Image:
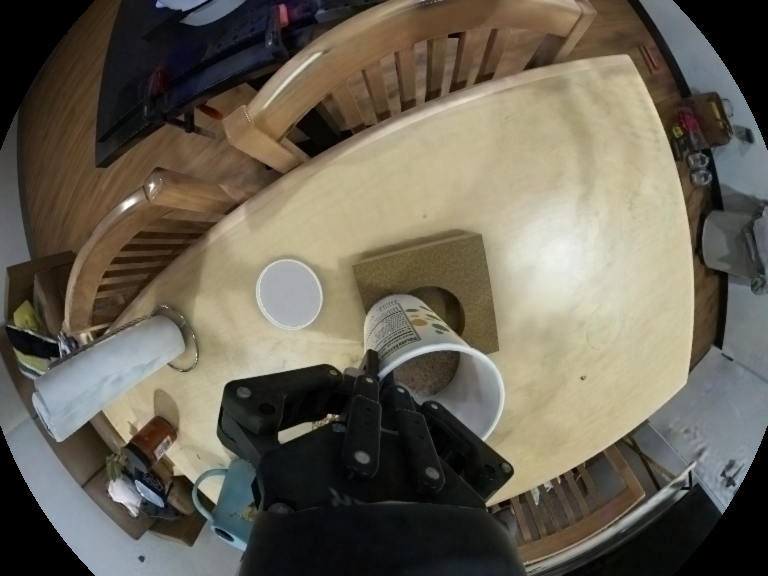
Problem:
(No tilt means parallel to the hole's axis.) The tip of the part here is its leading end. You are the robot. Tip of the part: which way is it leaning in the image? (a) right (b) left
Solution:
b
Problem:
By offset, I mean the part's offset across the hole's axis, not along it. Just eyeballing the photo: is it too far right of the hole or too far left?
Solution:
It's too far left.
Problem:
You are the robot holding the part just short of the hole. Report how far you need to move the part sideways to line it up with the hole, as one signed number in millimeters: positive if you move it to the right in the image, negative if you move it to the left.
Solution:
+34.5 mm
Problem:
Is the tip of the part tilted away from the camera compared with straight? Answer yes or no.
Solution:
yes
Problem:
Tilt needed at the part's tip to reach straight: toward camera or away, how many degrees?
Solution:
Toward, 5°
